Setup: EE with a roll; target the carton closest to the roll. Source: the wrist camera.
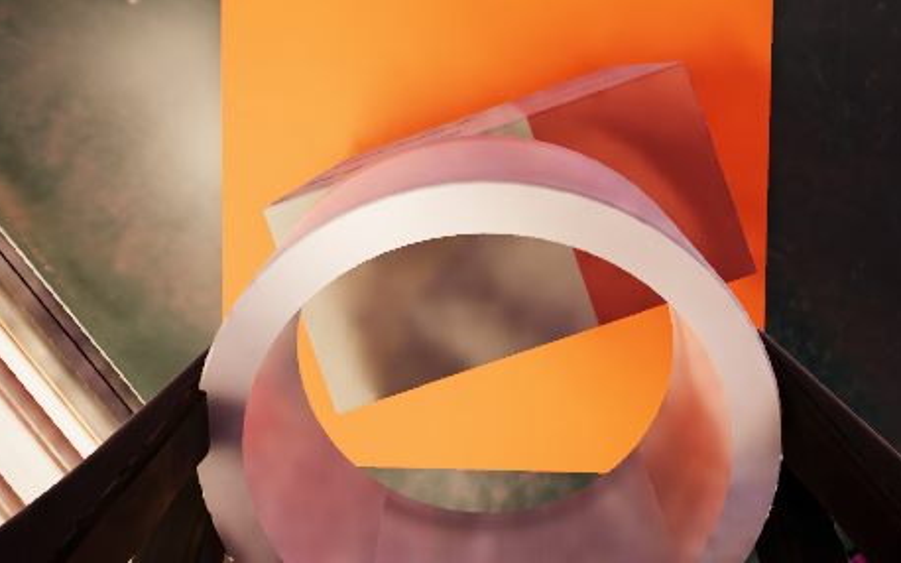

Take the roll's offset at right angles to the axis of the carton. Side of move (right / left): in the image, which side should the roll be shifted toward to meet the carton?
Right

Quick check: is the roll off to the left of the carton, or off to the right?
It's off to the left.

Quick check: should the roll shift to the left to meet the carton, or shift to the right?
It should shift to the right.

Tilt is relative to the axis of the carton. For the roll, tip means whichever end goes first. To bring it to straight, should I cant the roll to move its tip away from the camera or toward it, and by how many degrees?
Tip away from the camera, 8°

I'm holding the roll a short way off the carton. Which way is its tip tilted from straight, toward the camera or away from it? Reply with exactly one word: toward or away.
toward

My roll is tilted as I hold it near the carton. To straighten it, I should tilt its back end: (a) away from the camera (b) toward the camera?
b

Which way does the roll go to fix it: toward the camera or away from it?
Toward the camera, 14.6 mm.

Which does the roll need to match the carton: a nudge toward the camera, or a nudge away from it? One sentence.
It needs a nudge toward the camera.

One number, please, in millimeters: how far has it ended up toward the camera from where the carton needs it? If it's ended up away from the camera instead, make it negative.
-14.6 mm
